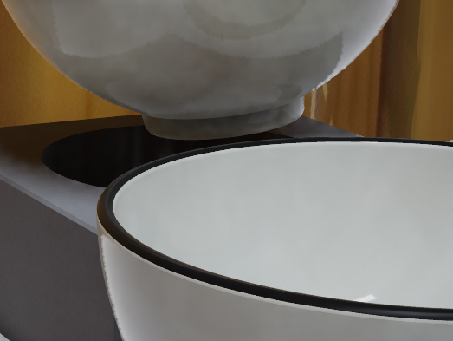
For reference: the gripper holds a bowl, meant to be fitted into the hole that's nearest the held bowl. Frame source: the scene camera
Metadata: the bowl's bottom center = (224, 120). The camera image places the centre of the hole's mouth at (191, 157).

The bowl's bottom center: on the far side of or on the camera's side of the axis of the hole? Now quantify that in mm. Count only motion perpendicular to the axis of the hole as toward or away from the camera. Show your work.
Bottom at (224, 120), hole at (191, 157)
Gap along the axis ≈ 11.5 mm
Pushed straight in, it lands at (223, 164)
Its miss has a component of 5.5 px towards the camera
Scale that way ≈ 0.93 px/mm
Offset = 5.5 / 0.93 = 5.9 mm
Answer: 5.9 mm to the camera's side

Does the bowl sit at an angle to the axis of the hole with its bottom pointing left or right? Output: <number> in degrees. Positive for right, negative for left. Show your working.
Bottom at (224, 120)
20 mm back along its center line: (216, 44)
If it were straight, that would be at (227, 43)
The difference has a component of 11.2 px left
At about 3.94 px/mm, that's 11.2 / 3.94 = 2.8 mm
Its rear end leans asin(2.8 / 20) = 8° that way, so its bottom points right
Answer: +8

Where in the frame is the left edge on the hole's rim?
(41, 152)

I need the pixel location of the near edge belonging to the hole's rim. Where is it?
(188, 197)

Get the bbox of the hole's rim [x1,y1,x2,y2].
[41, 124, 340, 197]

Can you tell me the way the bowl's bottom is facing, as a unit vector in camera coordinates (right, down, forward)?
[0.11, 0.96, 0.27]
